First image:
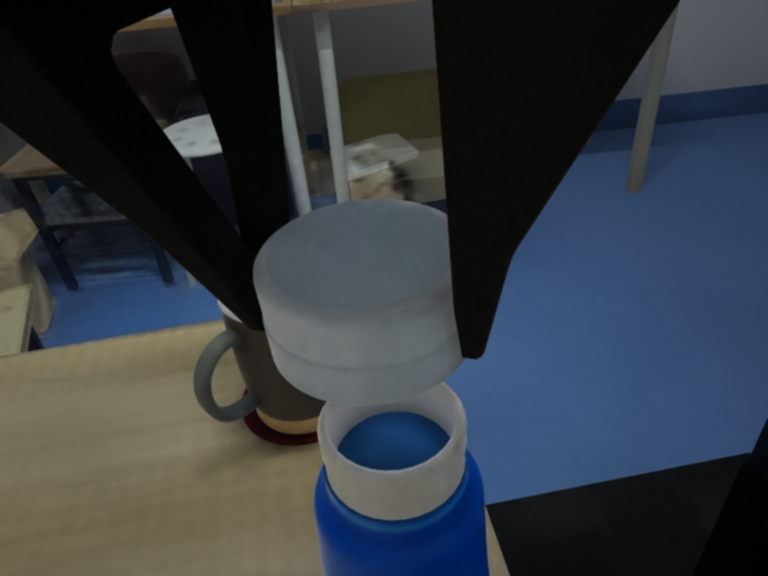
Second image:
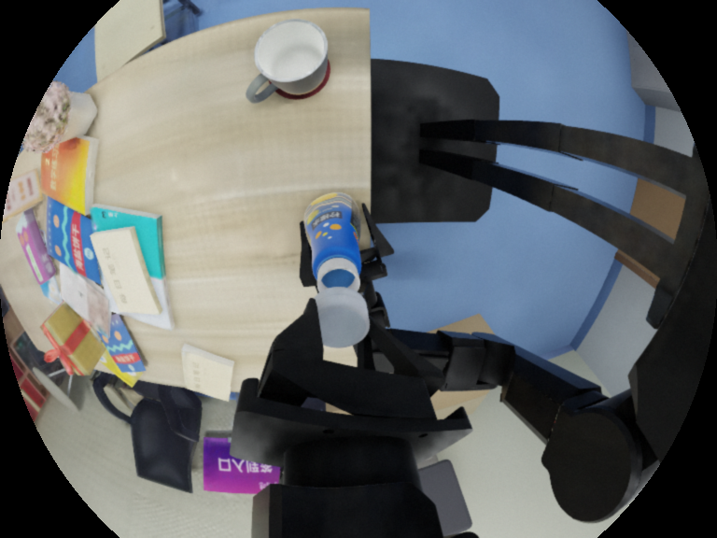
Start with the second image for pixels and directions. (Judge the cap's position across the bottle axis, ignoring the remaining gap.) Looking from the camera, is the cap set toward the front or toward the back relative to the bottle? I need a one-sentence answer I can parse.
It is set toward the back.

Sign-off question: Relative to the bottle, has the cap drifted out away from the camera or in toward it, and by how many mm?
Out away from the camera, 2.2 mm

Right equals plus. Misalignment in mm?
-2.3 mm
